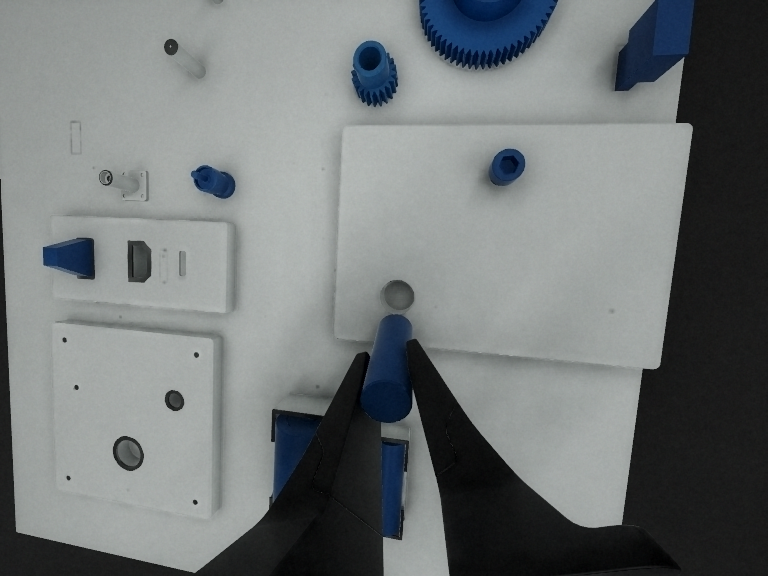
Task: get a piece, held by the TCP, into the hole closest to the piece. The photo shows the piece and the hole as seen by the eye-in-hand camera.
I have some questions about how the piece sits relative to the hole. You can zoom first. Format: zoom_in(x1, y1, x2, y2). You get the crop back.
zoom_in(290, 270, 480, 460)
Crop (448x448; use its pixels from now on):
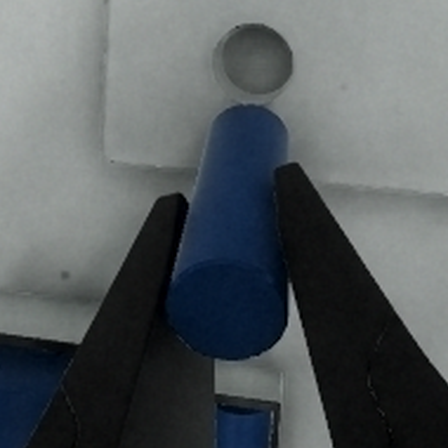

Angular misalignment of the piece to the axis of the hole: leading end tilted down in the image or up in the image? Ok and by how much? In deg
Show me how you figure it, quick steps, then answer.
Leading end at (248, 140)
30 mm back along its center line: (236, 225)
If it were straight, that would be at (227, 180)
The difference has a component of 46.8 px down in the image
At about 6.3 px/mm, that's 46.8 / 6.3 = 7.4 mm
Its tail end leans asin(7.4 / 30) = 14° that way, so its leading end points up in the image
Final answer: Up, 14 deg

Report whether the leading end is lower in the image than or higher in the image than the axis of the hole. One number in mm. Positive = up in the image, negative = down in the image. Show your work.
Leading end at (248, 140), hole at (252, 64)
Gap along the axis ≈ 8.6 mm
Pushed straight in, it lands at (252, 132)
Its miss has a component of 67.9 px down in the image
Scale that way ≈ 4.75 px/mm
Offset = 67.9 / 4.75 = 14.3 mm
Final answer: -14.3
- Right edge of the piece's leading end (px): (289, 140)
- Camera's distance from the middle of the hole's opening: 14.5 cm
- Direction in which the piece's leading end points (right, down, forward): [0.10, -0.31, 0.94]
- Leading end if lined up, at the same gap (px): (248, 68)
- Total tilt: 15 deg
